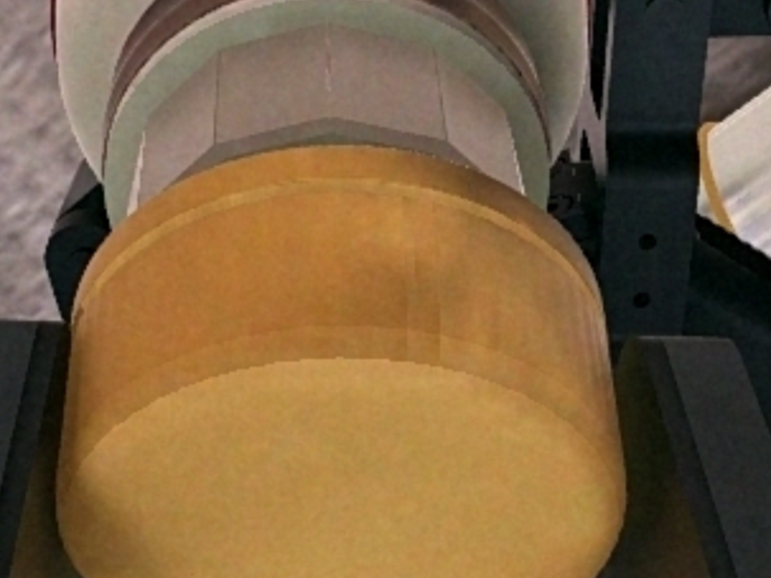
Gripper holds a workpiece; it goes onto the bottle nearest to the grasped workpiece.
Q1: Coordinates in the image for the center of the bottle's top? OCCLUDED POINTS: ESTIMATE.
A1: (330, 296)
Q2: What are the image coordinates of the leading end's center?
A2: (337, 344)
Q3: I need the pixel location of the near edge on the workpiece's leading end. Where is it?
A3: (329, 142)
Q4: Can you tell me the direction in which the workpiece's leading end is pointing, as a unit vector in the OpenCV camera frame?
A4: [-0.01, -0.76, 0.65]
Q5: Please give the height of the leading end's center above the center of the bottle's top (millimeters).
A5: 7.7 mm
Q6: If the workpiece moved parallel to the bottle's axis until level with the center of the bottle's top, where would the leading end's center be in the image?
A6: (335, 280)
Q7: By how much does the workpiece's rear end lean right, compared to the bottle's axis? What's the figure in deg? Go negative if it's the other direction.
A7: -1.0
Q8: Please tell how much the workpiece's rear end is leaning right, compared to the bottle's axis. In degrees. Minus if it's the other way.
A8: -1.0
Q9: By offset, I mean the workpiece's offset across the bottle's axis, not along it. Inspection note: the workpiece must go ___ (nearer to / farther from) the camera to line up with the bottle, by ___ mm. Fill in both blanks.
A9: Farther from, 1.6 mm
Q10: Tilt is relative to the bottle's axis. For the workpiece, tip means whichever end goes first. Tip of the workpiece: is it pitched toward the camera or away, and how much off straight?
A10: Toward, 6.7°
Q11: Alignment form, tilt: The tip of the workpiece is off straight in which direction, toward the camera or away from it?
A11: The tip is off straight by 6.7° toward the camera.
